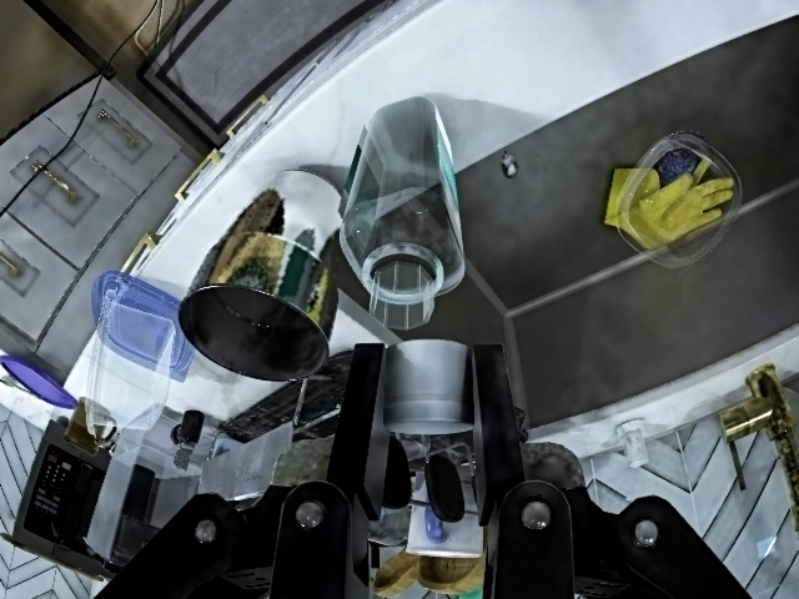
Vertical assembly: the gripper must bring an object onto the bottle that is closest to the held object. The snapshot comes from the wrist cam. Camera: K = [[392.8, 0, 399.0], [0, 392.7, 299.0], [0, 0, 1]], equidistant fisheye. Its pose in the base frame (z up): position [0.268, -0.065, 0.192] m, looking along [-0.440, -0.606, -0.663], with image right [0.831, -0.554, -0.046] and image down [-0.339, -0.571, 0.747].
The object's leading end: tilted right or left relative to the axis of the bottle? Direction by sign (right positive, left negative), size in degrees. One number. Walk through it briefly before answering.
Leading end at (427, 354)
10 mm back along its center line: (428, 393)
If it were straight, that would be at (427, 389)
The difference has a component of 0.9 px right
At about 4.14 px/mm, that's 0.9 / 4.14 = 0.2 mm
Its back end leans asin(0.2 / 10) = 1° that way, so its leading end points left
=> -1

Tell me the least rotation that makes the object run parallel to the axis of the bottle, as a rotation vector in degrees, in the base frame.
[-13, 7, 0]

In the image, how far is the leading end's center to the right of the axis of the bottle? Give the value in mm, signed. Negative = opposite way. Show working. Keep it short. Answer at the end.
Leading end at (427, 354), bottle at (400, 311)
Gap along the axis ≈ 14.1 mm
Pushed straight on, it lands at (427, 312)
Its miss has a component of 27.0 px right
Scale that way ≈ 3.64 px/mm
Offset = 27.0 / 3.64 = 7.4 mm
=> +7.4

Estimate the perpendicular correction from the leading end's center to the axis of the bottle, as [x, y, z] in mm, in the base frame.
[-6.2, 4.2, 0.0]

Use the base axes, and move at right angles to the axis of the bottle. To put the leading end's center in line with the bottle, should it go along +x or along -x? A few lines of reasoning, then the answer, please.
Move right ≈ -7.4 mm, along [0.84, -0.54, 0.00]
Move to the far side ≈ -0.1 mm, along [-0.54, -0.84, 0.00]
x: -7.4 × 0.84 + -0.1 × -0.54 = -6.2 mm
=> -x

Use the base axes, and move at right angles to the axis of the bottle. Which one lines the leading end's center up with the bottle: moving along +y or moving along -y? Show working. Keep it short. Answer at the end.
Move right ≈ -7.4 mm, along [0.84, -0.54, 0.00]
Move to the far side ≈ -0.1 mm, along [-0.54, -0.84, 0.00]
y: -7.4 × -0.54 + -0.1 × -0.84 = 4.1 mm
=> +y

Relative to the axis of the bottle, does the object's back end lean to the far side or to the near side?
far side

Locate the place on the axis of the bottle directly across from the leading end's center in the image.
(398, 353)

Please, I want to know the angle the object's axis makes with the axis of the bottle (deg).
15
